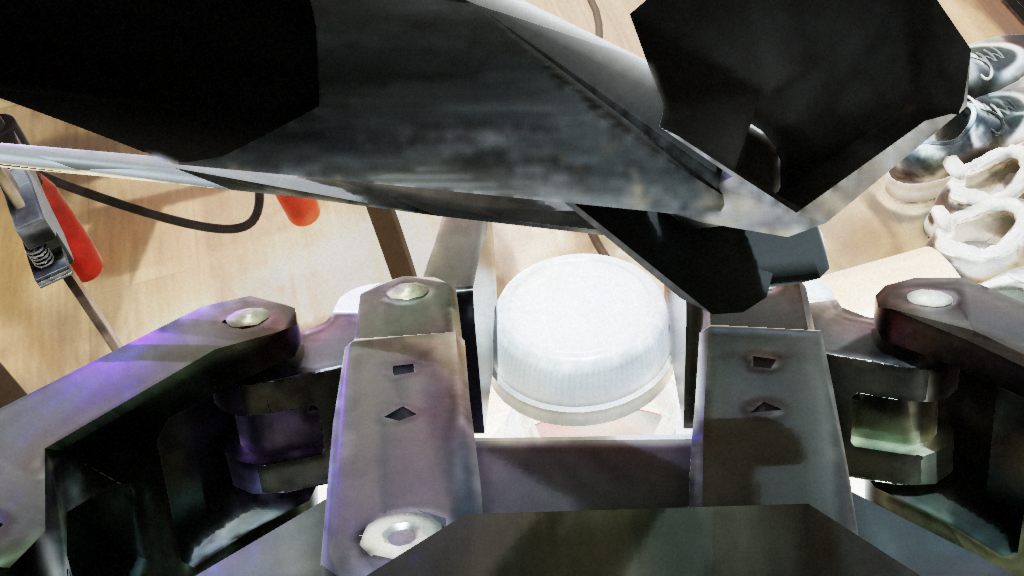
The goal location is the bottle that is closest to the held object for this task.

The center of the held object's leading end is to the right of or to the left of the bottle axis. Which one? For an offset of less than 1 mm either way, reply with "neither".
Left

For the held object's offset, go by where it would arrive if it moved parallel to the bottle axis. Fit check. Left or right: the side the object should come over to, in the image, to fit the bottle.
Right

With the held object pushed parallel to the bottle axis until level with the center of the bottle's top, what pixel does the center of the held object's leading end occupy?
x=582, y=373

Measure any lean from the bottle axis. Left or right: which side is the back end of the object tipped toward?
Right

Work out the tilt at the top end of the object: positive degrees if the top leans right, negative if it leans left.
+2.3°

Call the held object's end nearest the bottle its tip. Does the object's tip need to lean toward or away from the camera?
It needs to lean away from the camera.

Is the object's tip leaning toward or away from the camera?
It's leaning toward the camera.

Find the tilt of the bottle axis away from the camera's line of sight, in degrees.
31.3°

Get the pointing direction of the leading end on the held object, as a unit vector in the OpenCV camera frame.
[0.07, 0.75, 0.66]

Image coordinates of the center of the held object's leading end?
x=580, y=357

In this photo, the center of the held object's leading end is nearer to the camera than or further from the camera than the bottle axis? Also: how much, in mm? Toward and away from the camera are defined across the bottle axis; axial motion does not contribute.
Further, 6.0 mm

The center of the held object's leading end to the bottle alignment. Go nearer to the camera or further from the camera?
Nearer

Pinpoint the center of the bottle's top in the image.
x=596, y=404

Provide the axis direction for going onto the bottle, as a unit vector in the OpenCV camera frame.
[0.11, 0.61, 0.79]
